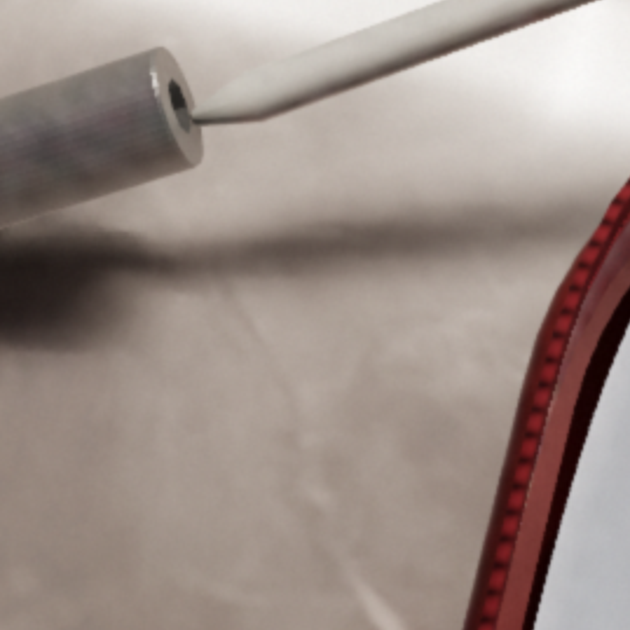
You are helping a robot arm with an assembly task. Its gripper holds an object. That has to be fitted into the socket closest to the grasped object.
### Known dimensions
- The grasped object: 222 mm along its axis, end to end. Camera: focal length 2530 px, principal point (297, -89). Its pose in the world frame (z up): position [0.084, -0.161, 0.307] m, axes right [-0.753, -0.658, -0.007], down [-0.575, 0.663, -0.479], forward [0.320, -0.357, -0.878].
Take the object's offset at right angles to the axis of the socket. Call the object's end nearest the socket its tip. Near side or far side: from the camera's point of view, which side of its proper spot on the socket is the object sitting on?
Far side
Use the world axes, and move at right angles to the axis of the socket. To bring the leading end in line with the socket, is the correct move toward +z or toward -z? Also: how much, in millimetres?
+z, 4.0 mm
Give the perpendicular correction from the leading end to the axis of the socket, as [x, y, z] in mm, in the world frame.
[1.0, 0.8, 4.0]
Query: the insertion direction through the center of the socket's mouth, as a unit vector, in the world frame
[0.58, 0.75, -0.30]
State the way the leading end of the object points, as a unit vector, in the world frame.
[0.54, 0.79, -0.28]
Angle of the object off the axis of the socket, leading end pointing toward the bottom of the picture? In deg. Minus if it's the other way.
2
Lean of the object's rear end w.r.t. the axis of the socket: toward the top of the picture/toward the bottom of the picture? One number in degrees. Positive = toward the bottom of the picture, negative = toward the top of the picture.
-2
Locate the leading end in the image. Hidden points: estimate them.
(192, 119)
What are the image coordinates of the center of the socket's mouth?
(179, 106)
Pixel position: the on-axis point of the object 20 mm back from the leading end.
(345, 63)
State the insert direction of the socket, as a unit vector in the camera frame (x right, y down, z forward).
[-0.93, 0.31, 0.18]
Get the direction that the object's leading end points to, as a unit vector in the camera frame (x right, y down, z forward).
[-0.93, 0.35, 0.13]
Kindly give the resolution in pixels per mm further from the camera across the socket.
2.1
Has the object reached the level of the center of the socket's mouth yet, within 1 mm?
yes
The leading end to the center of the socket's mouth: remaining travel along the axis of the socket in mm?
0.1 mm
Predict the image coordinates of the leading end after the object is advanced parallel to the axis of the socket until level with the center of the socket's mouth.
(191, 119)
